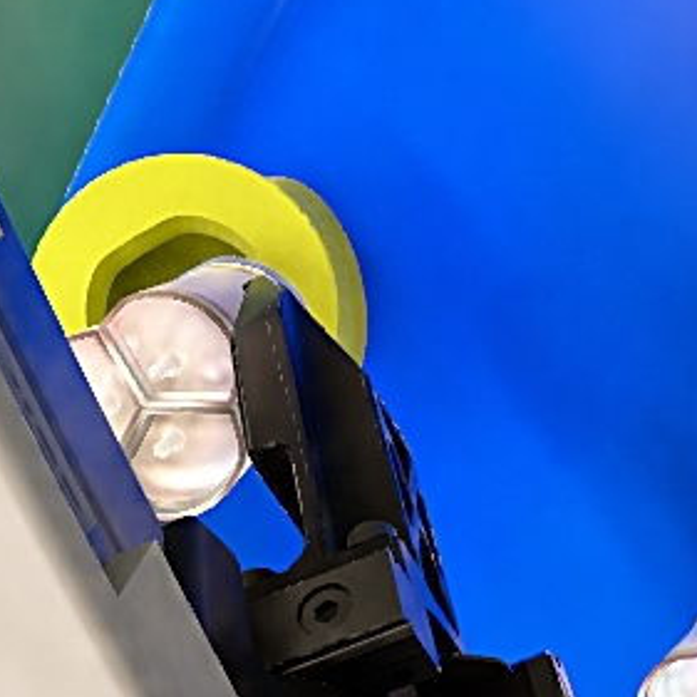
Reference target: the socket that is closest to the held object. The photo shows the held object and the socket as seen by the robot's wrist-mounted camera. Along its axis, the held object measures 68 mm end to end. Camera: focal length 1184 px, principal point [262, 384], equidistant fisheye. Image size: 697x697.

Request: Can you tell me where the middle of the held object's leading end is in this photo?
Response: [224, 352]
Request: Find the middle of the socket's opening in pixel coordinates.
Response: [180, 309]
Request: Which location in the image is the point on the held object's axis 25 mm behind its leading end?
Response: [198, 370]
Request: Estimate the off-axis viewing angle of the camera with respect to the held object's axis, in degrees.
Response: 13
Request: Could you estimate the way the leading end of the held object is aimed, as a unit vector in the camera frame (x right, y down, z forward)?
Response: [0.16, -0.15, 0.98]
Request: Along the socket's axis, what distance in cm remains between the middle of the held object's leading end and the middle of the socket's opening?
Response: Unclear when looking along the axis: about 0.00 to 1.70 cm. A side view would settle it.
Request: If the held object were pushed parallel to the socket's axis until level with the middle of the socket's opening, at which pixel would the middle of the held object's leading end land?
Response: [225, 352]
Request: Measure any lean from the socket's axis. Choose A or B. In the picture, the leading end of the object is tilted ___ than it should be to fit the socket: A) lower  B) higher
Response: B
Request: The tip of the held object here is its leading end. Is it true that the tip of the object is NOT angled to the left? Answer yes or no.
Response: yes
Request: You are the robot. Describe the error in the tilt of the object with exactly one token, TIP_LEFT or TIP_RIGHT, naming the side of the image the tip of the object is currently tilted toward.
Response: TIP_RIGHT
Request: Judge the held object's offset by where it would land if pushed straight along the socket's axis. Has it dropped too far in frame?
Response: Yes
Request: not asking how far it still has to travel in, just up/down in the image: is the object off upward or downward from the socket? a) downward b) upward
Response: a
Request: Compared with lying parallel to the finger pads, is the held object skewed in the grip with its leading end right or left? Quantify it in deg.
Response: 0°
